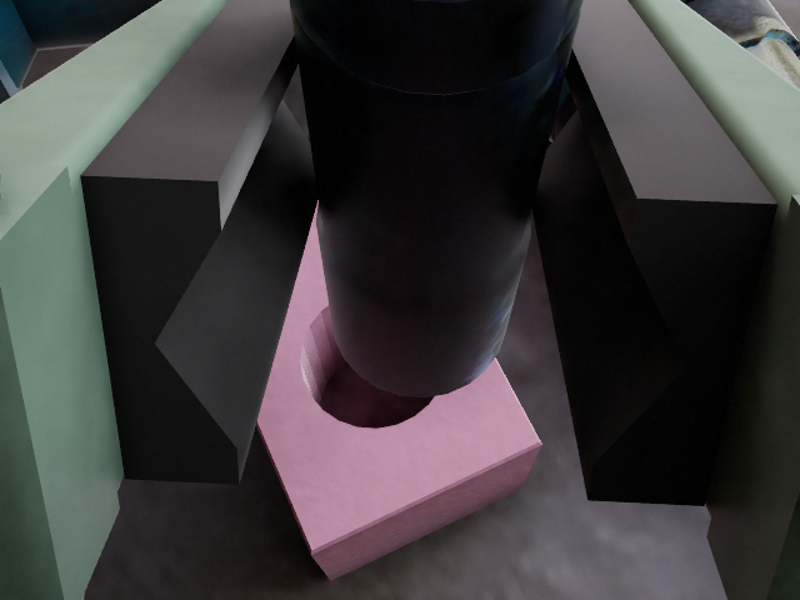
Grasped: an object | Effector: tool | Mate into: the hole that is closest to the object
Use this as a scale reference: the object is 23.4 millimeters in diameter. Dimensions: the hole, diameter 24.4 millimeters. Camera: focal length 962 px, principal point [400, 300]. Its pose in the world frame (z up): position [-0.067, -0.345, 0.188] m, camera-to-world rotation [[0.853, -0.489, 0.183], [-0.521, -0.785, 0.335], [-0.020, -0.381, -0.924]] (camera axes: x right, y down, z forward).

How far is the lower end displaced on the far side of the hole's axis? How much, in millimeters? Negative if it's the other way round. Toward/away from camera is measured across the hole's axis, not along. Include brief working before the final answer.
Lower end at [418, 318], hole at [373, 356]
Gap along the axis ≈ 30.7 mm
Pushed straight in, it lands at [419, 386]
Its miss has a component of 32.9 px nearer to the camera
Scale that way ≈ 5.74 px/mm
Offset = 32.9 / 5.74 = 5.7 mm
=> -5.7
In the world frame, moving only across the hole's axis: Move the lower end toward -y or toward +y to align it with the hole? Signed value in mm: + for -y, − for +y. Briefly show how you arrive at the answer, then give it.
Move to the right ≈ -7.1 mm, along [0.89, -0.46, 0.00]
Move further from the camera ≈ 5.7 mm, along [0.46, 0.89, 0.00]
y: -7.1 × -0.46 + 5.7 × 0.89 = 8.3 mm
=> -8.3
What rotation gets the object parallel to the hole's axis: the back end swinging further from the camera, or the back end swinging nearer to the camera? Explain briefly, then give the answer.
Lower end at [418, 318]
50 mm back along its center line: [430, 92]
If it were straight, that would be at [417, 110]
The difference has a component of 17.2 px further from the camera
At about 9.66 px/mm, that's 17.2 / 9.66 = 1.8 mm
Its back end leans asin(1.8 / 50) = 2° that way, so its lower end points nearer to the camera
=> nearer
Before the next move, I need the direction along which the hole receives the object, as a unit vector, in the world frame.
[0.00, 0.00, -1.00]
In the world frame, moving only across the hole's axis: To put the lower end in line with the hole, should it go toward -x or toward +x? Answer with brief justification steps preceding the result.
Move to the right ≈ -7.1 mm, along [0.89, -0.46, 0.00]
Move further from the camera ≈ 5.7 mm, along [0.46, 0.89, 0.00]
x: -7.1 × 0.89 + 5.7 × 0.46 = -3.7 mm
=> -x
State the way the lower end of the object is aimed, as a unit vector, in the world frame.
[-0.04, -0.02, -1.00]
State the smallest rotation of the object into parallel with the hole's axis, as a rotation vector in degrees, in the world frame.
[1, -2, 0]
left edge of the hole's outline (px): [300, 362]
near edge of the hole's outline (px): [378, 428]
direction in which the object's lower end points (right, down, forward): [0.00, 0.42, 0.91]
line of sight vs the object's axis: 23°
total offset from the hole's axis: 9.2 mm
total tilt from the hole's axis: 2°
